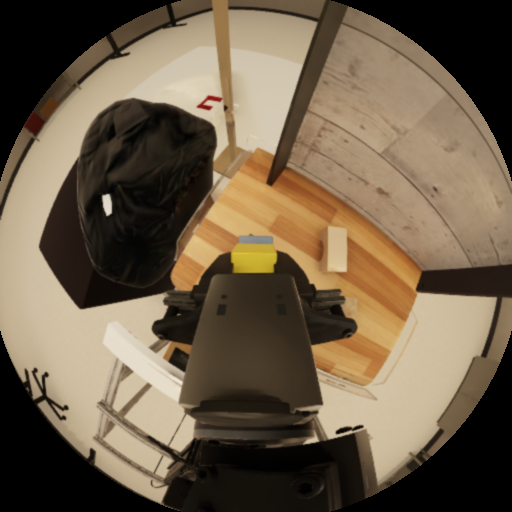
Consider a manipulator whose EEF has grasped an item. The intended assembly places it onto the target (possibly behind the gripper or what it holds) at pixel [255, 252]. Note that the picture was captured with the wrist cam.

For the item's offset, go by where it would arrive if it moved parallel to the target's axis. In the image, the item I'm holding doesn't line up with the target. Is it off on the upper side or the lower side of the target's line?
lower

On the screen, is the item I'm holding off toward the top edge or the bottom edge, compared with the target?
bottom

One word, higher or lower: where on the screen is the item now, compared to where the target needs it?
lower

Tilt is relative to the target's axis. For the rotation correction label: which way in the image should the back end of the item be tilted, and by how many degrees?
Right, 3°

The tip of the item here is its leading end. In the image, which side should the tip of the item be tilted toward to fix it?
Left

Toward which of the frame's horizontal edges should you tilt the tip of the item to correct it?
Toward the bottom edge

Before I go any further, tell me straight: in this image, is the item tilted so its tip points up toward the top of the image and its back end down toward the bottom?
Yes

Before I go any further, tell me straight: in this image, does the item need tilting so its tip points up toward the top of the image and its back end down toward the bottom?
No
